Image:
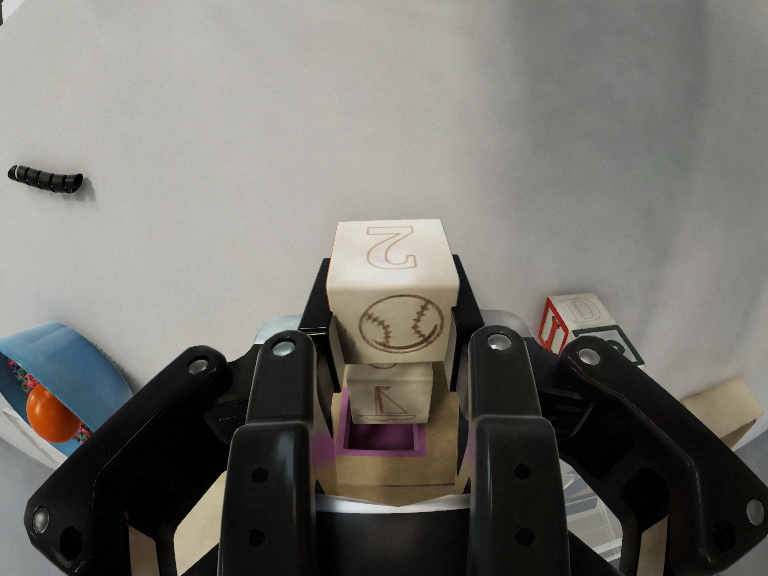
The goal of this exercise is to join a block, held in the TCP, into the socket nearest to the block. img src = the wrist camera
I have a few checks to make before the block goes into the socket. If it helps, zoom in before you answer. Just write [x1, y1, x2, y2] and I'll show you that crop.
[270, 170, 630, 530]
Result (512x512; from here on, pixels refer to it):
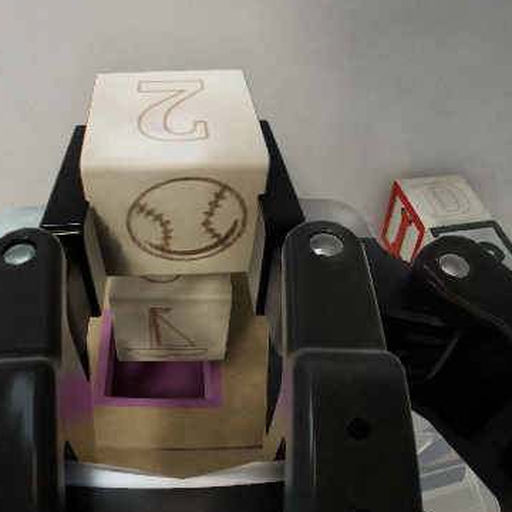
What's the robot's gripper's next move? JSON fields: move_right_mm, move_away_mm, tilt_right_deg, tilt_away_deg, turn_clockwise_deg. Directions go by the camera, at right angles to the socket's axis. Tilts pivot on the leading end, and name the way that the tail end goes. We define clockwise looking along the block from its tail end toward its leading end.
{"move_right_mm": -3.1, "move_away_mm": 3.4, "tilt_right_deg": 2, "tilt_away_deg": 7, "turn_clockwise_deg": 2}
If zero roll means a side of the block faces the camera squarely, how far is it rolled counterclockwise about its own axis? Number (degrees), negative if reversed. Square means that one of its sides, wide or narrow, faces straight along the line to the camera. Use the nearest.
1
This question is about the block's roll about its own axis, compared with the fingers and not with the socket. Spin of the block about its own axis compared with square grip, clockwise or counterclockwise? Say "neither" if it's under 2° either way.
neither
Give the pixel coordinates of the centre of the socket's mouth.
[158, 355]
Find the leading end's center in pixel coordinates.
[174, 223]
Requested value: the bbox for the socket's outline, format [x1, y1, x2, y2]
[103, 315, 211, 398]
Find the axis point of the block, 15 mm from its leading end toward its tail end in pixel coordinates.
[173, 171]
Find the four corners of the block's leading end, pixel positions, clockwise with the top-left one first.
[109, 179], [233, 175], [252, 275], [100, 280]
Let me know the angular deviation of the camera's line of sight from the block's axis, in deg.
43
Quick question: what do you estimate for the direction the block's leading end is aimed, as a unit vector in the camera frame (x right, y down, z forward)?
[0.03, 0.76, 0.65]
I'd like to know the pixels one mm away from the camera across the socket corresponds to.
2.6
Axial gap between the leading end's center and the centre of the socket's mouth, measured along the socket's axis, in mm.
56.7 mm
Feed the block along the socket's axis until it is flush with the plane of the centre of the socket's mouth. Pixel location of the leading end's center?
[168, 364]
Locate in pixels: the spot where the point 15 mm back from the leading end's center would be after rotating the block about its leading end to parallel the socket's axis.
[175, 166]
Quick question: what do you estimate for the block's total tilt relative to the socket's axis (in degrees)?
7
